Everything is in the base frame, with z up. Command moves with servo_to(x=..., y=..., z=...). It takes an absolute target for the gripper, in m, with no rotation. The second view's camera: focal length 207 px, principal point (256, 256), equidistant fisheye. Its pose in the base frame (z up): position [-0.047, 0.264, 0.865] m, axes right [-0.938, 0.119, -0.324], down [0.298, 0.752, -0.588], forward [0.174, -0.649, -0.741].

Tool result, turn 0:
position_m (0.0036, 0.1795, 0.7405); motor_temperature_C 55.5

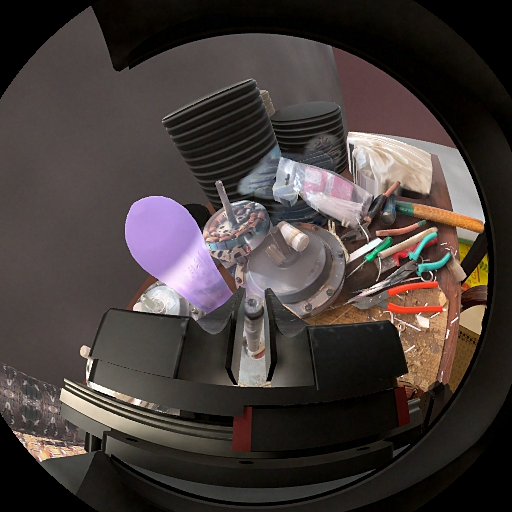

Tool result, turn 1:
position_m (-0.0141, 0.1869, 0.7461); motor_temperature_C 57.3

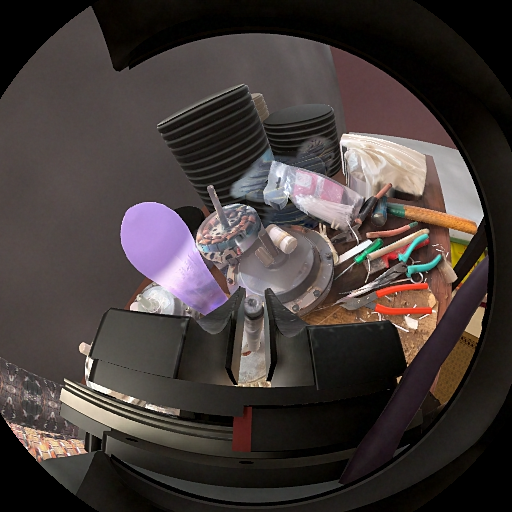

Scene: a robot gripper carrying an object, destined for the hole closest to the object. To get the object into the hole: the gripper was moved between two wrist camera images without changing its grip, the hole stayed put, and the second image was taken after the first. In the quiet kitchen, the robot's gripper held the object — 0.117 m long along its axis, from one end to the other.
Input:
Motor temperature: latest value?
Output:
57.3 C

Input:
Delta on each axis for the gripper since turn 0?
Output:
(-0.0177, 0.0074, 0.0056)

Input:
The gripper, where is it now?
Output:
(-0.0141, 0.1869, 0.7461)
